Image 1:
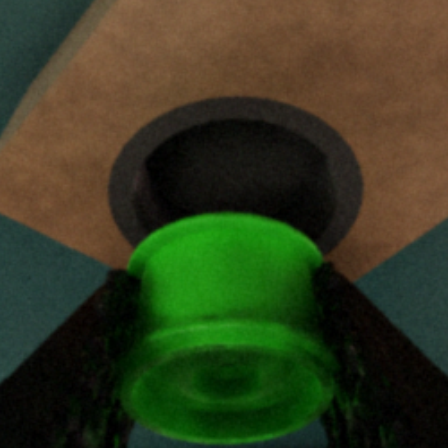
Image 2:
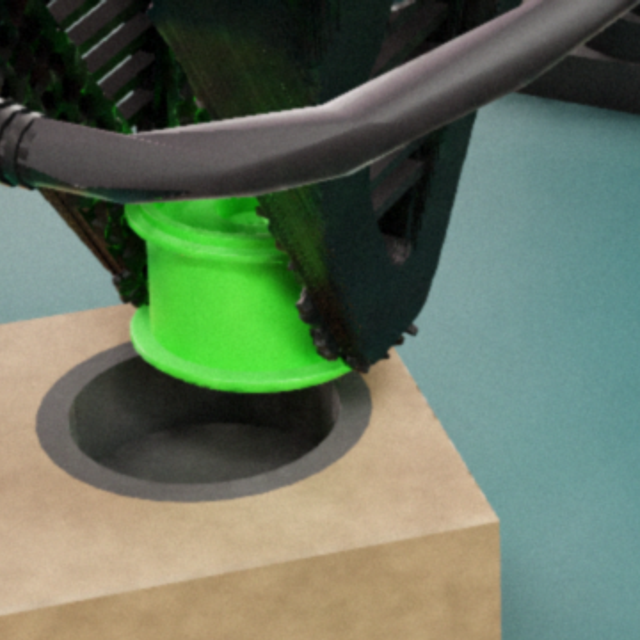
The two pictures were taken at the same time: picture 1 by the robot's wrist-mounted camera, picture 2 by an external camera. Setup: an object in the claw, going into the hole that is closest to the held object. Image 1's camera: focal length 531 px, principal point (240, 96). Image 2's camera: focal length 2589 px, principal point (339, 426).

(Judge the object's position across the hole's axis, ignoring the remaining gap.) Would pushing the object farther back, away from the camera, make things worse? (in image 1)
Yes

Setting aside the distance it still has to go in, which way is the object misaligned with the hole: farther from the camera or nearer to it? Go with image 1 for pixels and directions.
Farther

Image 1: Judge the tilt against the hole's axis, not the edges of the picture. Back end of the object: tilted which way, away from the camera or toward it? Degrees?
Away from the camera, 3°

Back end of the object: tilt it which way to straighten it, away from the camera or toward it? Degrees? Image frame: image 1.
Toward the camera, 3°

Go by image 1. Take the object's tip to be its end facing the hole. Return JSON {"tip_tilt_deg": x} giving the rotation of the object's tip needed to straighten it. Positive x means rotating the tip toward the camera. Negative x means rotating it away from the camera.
{"tip_tilt_deg": -3}

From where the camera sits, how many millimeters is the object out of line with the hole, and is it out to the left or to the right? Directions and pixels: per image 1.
1.9 mm, to the left

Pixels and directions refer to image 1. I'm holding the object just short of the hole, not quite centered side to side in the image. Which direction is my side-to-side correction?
Rightward.

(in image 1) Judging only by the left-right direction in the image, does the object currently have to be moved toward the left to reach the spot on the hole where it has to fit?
No
